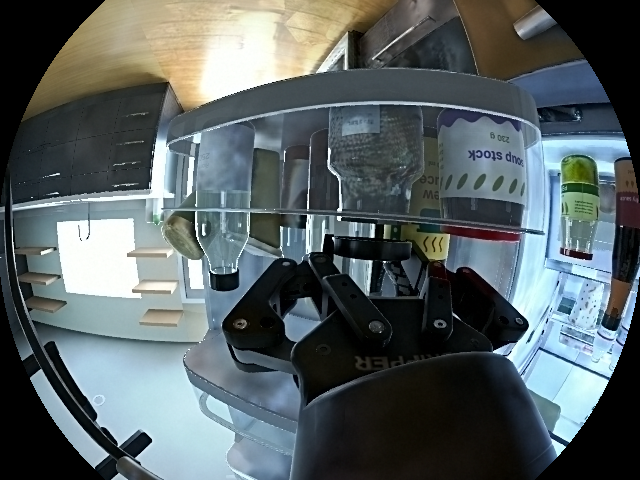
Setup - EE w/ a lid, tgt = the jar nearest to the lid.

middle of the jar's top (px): [373, 222]
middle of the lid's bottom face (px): [371, 239]
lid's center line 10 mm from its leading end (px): [370, 252]
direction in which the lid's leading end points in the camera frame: [0.06, -1.00, -0.06]
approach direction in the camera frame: [0.05, -0.99, -0.14]
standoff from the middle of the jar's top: 12.2 mm
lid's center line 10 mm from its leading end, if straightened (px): [370, 252]
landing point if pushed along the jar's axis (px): [373, 222]
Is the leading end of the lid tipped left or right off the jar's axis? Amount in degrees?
1 degree left
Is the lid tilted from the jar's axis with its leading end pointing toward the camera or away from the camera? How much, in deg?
5 degrees away
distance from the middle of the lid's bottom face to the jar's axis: 0.3 mm
